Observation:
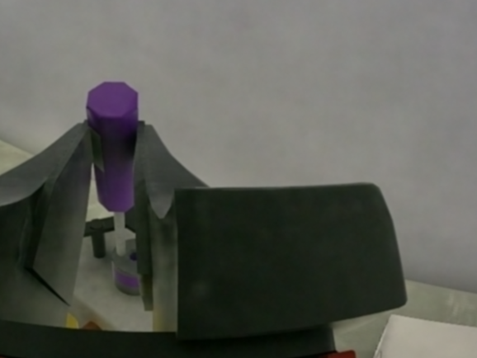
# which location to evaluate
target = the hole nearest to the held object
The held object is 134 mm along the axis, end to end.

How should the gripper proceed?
Swing the held object's top 18° farther from the camera, pivoting on its bottom. Move the held object 8 mm right and 1 mm farther from the camera. Then push it straight in.
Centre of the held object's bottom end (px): [121, 254]
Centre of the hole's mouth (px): [135, 255]
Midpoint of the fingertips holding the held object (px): [114, 117]
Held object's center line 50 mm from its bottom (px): [119, 216]
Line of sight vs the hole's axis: 39°
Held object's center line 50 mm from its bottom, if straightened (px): [118, 192]
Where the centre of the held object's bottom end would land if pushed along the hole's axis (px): [121, 256]
